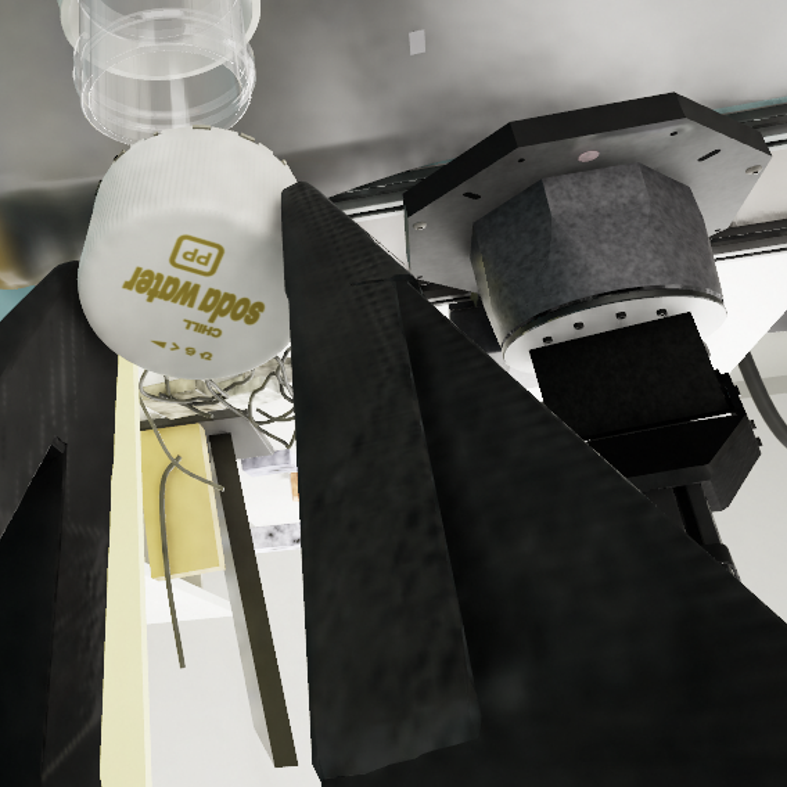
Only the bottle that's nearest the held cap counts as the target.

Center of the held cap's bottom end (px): (200, 216)
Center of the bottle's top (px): (166, 101)
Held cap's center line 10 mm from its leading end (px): (196, 260)
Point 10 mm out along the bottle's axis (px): (169, 160)
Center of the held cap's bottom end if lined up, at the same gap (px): (171, 182)
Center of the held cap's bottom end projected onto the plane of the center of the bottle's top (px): (194, 138)

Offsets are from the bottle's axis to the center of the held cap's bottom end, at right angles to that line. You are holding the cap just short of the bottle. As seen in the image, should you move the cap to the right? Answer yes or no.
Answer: No

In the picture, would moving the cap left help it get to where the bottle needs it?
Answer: Yes

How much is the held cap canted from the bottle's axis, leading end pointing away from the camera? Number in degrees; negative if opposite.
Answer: 25

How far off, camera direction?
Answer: 9.8 mm too far from the camera.

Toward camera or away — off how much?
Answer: 9.8 mm away from the camera.
